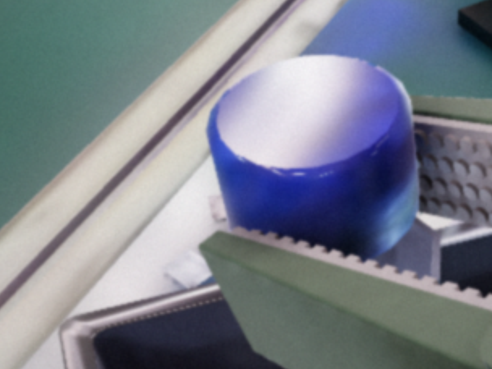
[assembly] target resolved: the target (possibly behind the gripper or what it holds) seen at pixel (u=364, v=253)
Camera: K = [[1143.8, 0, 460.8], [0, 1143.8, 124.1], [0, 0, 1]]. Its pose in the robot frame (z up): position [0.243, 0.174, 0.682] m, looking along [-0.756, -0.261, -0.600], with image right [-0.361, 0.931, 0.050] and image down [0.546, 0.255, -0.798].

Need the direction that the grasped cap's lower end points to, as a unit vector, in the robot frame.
[-0.07, 0.08, -0.99]
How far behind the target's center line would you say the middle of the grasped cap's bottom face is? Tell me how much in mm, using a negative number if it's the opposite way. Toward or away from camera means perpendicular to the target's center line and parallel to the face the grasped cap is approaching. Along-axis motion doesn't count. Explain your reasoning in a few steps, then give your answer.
Lower end at (324, 203), target at (364, 253)
Gap along the axis ≈ 4.1 mm
Pushed straight on, it lands at (324, 220)
Its miss has a component of 33.7 px away from the viewer
Scale that way ≈ 3.83 px/mm
Offset = 33.7 / 3.83 = 8.8 mm
So: 8.8
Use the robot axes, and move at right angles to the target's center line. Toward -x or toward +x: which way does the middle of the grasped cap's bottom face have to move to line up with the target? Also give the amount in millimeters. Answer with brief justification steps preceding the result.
Move to the right ≈ 6.9 mm, along [-0.45, 0.90, 0.00]
Move away from the viewer ≈ -8.8 mm, along [-0.90, -0.45, 0.00]
x: 6.9 × -0.45 + -8.8 × -0.9 = 4.8 mm
So: +x, 4.8 mm
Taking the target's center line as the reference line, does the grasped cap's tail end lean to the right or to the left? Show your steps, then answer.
Lower end at (324, 203)
20 mm back along its center line: (309, 116)
If it were straight, that would be at (321, 113)
The difference has a component of 12.3 px to the left
At about 6.01 px/mm, that's 12.3 / 6.01 = 2.0 mm
Its tail end leans asin(2.0 / 20) = 6° that way, so its lower end points to the right
So: left
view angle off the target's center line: 47 degrees
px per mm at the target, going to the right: 5.7
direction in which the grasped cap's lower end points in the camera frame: [0.05, 0.77, 0.63]
